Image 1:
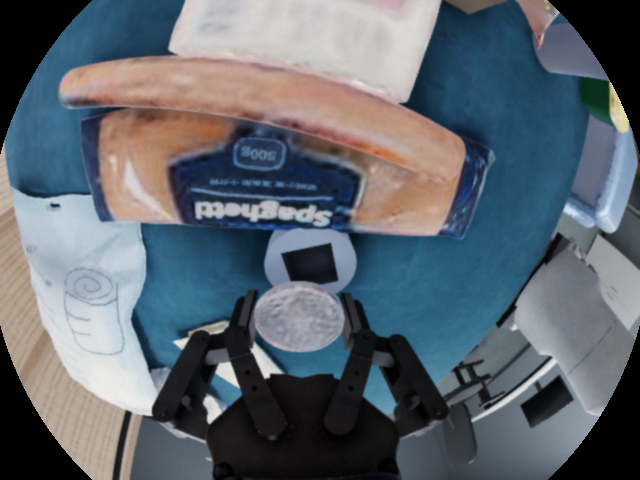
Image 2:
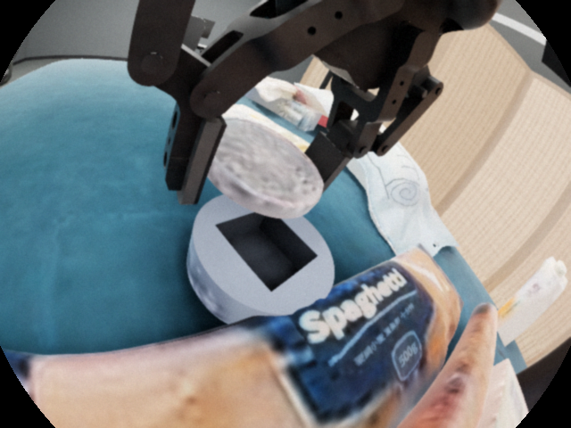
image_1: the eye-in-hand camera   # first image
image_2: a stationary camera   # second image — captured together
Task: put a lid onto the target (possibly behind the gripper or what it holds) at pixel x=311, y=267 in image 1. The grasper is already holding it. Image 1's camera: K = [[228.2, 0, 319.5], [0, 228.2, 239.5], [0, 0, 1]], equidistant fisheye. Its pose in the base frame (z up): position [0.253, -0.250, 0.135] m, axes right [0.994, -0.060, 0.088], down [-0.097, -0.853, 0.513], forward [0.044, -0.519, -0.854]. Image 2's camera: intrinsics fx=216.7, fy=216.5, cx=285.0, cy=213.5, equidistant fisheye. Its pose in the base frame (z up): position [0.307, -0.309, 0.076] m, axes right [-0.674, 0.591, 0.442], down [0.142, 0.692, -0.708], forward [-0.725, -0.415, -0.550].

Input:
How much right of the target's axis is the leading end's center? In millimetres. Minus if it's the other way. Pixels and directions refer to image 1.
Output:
-9.7
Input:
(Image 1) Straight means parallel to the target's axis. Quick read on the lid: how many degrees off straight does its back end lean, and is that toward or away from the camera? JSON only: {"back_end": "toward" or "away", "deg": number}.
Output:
{"back_end": "toward", "deg": 8}
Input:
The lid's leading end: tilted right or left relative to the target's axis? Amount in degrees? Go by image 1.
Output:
0°
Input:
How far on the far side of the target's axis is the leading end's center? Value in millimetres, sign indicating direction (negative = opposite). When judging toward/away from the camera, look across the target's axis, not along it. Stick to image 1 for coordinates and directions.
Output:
32.7
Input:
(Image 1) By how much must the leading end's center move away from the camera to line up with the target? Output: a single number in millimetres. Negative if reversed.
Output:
-32.7
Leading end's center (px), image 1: (298, 317)
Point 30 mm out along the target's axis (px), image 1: (314, 302)
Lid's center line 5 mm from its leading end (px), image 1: (299, 322)
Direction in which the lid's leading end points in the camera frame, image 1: [-0.08, -0.39, 0.92]
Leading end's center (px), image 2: (261, 165)
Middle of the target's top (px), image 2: (270, 242)
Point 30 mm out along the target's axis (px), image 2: (310, 180)
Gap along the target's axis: 12.9 mm
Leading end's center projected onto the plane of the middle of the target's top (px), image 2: (251, 187)
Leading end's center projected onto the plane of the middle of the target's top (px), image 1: (298, 304)
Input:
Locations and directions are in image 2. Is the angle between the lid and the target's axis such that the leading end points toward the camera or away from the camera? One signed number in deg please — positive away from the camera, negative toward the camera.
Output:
5
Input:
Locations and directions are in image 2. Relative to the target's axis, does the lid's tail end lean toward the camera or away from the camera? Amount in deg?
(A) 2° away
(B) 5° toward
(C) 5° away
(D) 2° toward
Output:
B
